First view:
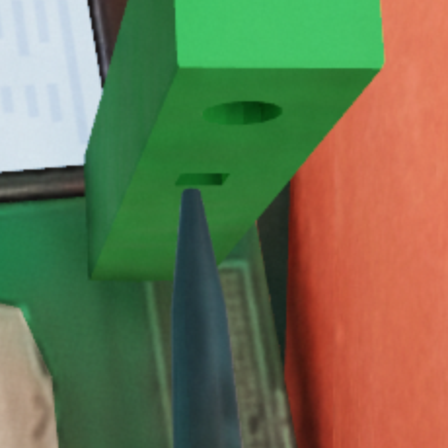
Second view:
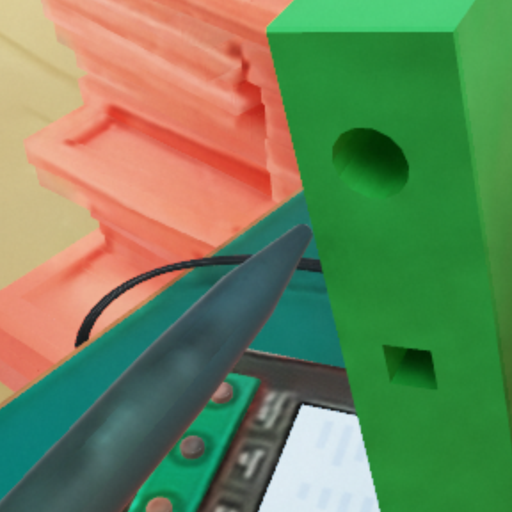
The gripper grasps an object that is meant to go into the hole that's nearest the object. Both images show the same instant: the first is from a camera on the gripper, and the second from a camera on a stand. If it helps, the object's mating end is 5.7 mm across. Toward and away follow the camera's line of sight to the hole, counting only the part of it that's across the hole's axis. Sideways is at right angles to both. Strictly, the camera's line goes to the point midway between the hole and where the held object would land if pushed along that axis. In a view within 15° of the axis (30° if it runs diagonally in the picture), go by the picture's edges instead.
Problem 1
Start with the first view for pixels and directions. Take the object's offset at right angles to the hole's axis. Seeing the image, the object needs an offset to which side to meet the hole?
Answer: The right
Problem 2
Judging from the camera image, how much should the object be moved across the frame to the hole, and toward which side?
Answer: 5 mm toward the right
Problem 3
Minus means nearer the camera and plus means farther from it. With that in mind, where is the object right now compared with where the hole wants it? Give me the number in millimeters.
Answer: +3 mm
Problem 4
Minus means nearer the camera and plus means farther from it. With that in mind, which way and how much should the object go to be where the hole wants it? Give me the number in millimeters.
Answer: -3 mm
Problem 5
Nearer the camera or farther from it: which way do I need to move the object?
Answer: Nearer the camera.
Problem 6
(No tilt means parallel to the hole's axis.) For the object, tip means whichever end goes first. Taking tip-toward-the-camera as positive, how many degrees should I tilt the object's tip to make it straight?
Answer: 6 degrees
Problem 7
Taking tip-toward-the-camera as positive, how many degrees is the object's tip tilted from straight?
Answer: -6 degrees
